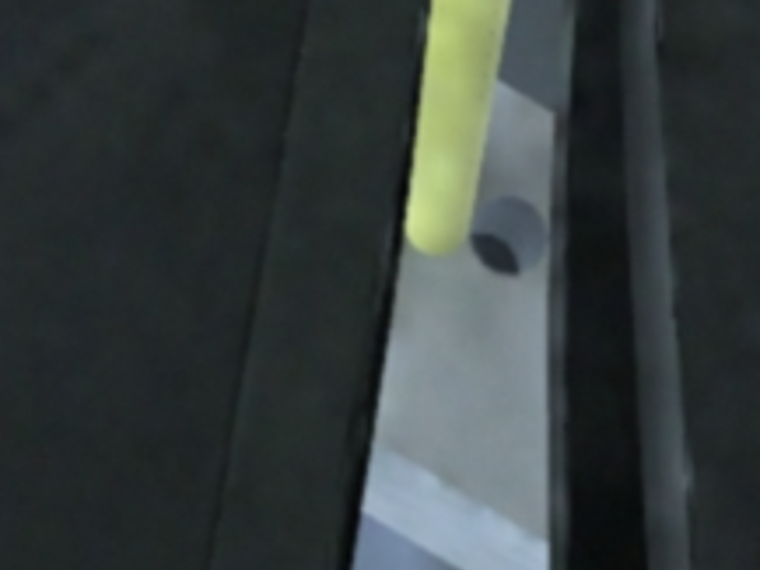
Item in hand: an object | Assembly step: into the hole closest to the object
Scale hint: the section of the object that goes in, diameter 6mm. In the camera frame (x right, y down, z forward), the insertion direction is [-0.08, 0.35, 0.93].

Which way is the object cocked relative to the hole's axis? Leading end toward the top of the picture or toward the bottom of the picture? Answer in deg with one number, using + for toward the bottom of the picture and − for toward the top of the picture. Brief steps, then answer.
Leading end at (436, 222)
50 mm back along its center line: (453, 95)
If it were straight, that would be at (528, 88)
The difference has a component of 7.1 px toward the bottom of the picture
At about 12.77 px/mm, that's 7.1 / 12.77 = 0.6 mm
Its tail end leans asin(0.6 / 50) = 1° that way, so its leading end points toward the top of the picture
So: -1
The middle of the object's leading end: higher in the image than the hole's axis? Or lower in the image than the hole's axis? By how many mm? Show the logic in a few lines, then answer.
Leading end at (436, 222), hole at (509, 235)
Gap along the axis ≈ 1.9 mm
Pushed straight in, it lands at (433, 227)
Its miss has a component of 7.3 px toward the top of the picture
Scale that way ≈ 10.84 px/mm
Offset = 7.3 / 10.84 = 0.7 mm
So: Higher, 0.7 mm
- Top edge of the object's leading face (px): (436, 190)
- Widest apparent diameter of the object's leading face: 66 px
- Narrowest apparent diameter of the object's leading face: 64 px
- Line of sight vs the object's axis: 11°
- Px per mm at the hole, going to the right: 10.8
